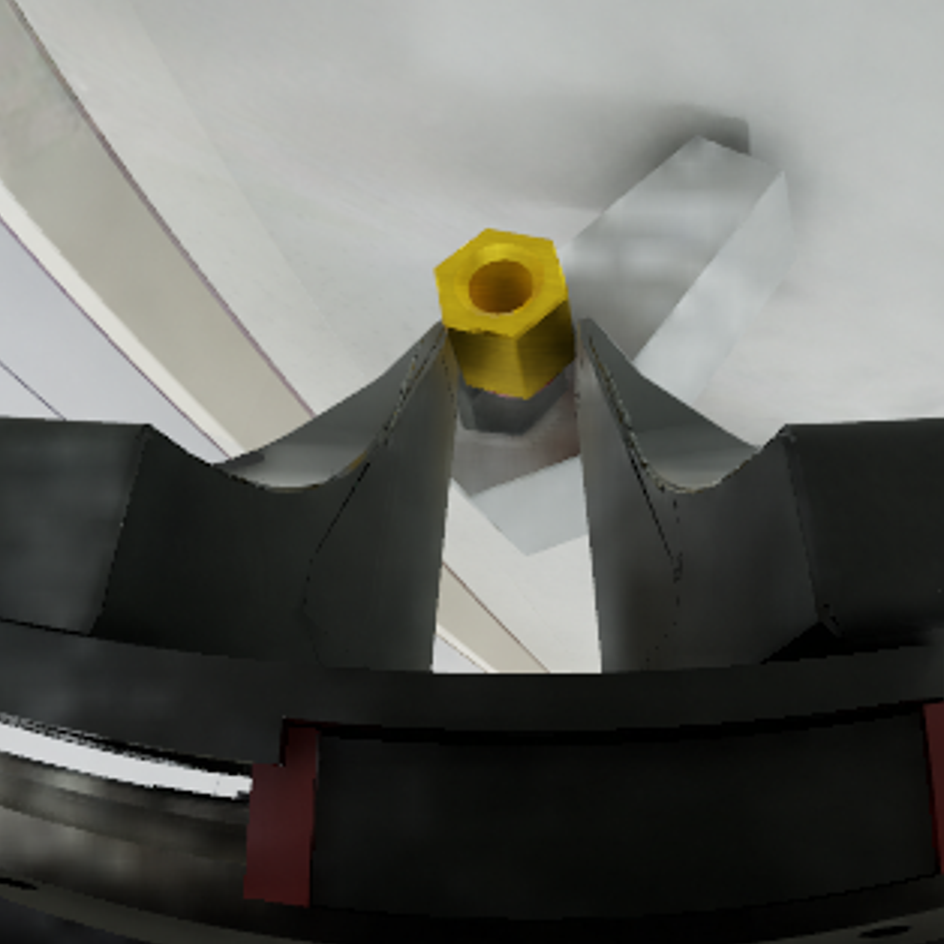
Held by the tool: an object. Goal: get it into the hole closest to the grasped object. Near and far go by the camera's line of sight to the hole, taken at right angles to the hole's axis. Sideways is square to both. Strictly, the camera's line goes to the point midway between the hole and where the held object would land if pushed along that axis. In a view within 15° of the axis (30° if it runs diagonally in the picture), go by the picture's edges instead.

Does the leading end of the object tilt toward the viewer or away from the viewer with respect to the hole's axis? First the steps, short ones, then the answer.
If it were straight, the object would be seen about 41° from end-on
It's seen about 31° from end-on
Its tail end leans 41 - 31 = 10° toward the viewer, so its leading end points away from the viewer
=> away
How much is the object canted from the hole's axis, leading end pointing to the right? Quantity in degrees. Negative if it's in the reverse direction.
-9
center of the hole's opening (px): x=509, y=383
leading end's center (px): x=517, y=358
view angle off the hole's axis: 39°
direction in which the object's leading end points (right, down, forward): [0.09, 0.55, 0.83]
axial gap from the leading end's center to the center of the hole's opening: 6.8 mm
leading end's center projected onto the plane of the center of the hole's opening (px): x=528, y=376
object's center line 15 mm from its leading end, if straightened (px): x=489, y=314
